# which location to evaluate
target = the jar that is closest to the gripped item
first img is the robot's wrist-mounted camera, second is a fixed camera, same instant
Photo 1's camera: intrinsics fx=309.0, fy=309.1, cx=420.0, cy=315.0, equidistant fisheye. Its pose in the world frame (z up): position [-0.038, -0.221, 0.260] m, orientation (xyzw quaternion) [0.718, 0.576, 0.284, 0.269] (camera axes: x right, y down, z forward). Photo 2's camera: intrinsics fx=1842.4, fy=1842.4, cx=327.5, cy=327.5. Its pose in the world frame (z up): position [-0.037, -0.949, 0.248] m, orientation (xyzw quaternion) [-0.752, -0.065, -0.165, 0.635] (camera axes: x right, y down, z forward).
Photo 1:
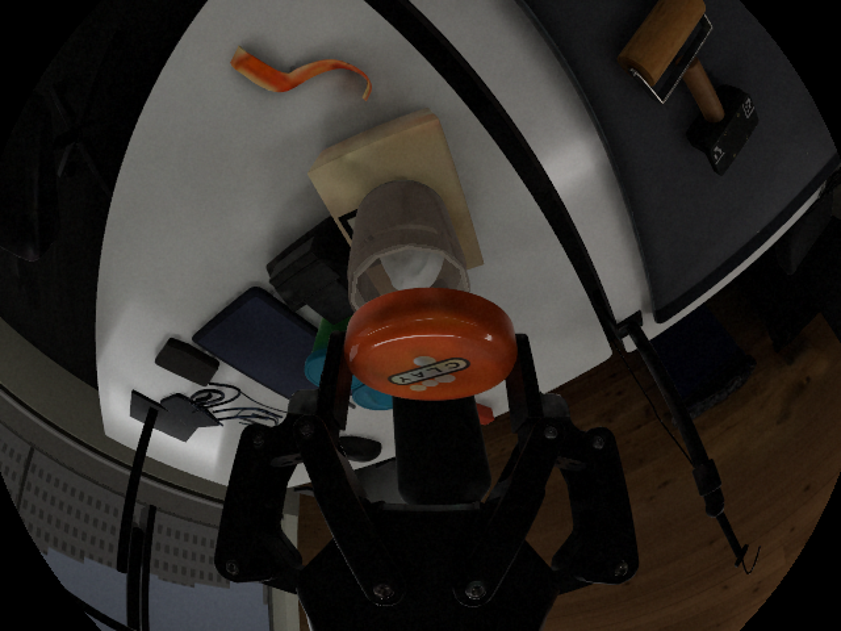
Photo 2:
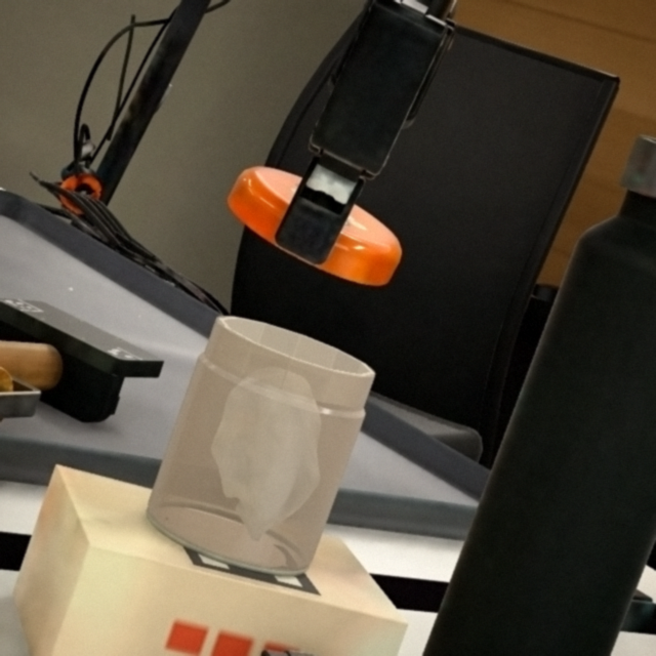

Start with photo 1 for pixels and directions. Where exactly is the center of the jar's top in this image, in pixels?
(410, 296)
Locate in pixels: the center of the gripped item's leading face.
(430, 341)
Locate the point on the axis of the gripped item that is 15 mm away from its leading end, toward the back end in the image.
(430, 372)
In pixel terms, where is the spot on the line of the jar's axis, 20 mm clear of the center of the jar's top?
(413, 323)
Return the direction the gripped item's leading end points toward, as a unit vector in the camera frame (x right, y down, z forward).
[0.03, -0.81, 0.59]
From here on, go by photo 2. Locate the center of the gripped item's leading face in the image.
(308, 240)
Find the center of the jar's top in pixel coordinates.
(297, 345)
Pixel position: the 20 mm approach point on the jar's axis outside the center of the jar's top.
(313, 298)
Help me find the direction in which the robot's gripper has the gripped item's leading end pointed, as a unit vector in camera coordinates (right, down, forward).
[-0.45, 0.85, 0.26]
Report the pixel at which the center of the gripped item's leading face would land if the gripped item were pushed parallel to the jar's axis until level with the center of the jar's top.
(275, 335)
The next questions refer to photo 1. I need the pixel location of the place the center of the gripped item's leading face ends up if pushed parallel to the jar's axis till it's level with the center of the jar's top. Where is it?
(421, 281)
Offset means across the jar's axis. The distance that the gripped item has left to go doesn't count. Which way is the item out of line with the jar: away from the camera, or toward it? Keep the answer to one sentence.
It is out of line toward the camera.
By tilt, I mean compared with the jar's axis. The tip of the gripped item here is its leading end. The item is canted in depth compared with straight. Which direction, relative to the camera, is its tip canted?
Toward the camera
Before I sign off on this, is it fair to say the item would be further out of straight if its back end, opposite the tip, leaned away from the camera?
Yes
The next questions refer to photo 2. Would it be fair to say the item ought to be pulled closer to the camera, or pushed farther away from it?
pulled
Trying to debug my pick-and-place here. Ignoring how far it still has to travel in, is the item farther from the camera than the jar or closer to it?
Farther
